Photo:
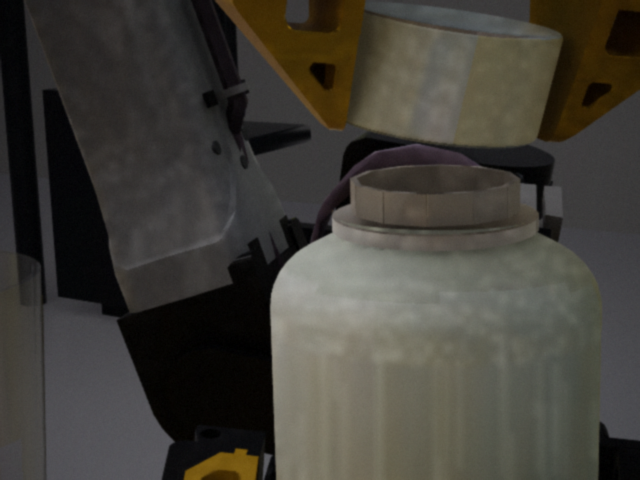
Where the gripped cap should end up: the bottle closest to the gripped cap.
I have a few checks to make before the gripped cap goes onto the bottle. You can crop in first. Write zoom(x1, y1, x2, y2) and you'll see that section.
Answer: zoom(250, 0, 580, 330)
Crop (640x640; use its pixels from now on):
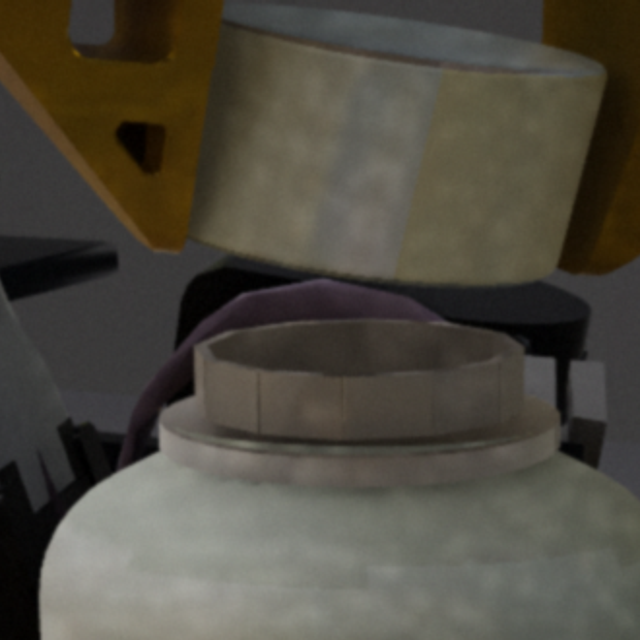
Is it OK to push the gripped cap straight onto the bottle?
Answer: No. Swing the gripped cap's back end 10 deg left and 2 deg away from the camera, pivoting on its leading end. Then slide it straight on.
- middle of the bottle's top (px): (355,346)
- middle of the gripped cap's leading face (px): (354,246)
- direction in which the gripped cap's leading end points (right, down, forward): [-0.14, 0.95, 0.27]
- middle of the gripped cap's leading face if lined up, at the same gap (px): (354,247)
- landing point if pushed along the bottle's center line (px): (355,345)
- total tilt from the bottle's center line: 10 deg
